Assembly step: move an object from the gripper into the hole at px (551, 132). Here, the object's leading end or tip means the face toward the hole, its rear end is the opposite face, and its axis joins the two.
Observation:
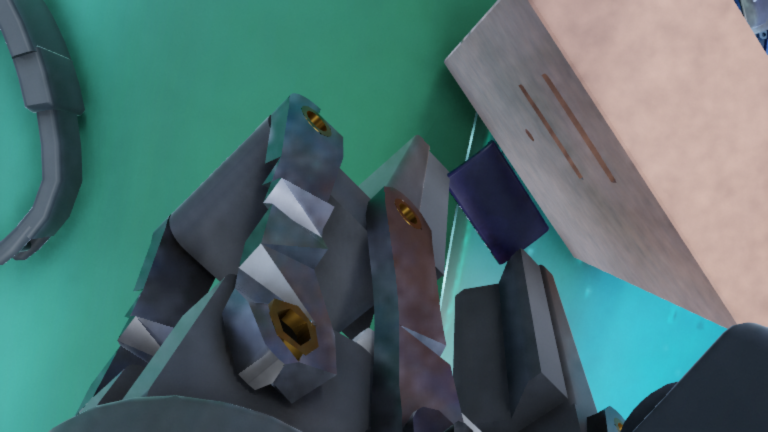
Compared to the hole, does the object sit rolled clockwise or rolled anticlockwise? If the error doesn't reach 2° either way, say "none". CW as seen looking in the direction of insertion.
Clockwise

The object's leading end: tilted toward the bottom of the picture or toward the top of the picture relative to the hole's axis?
Up

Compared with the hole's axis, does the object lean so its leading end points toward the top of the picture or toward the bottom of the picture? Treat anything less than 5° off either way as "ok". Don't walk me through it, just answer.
ok

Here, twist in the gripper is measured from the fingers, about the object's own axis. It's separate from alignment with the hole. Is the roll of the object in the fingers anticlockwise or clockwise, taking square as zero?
Clockwise

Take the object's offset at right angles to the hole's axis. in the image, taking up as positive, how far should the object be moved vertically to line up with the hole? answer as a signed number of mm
+6.9 mm

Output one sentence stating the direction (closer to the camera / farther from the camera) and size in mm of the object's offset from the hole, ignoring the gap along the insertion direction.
The object is 8.1 mm closer to the camera.

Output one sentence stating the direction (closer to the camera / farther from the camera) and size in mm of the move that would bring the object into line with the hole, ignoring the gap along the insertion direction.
Move it 8.1 mm farther from the camera.

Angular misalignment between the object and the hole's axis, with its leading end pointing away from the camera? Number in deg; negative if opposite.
0

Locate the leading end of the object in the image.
(522, 186)

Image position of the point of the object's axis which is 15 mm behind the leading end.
(472, 222)

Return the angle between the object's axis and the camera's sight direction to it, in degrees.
80°

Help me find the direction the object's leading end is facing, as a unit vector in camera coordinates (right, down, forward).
[0.81, -0.59, -0.01]

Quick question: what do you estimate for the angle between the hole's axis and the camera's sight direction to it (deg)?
76°

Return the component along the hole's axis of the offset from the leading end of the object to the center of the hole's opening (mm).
15.2 mm

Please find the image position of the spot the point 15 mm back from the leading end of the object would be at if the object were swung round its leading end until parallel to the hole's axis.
(471, 221)

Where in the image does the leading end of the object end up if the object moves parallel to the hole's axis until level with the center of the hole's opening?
(574, 150)

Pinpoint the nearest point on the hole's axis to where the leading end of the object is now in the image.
(501, 166)
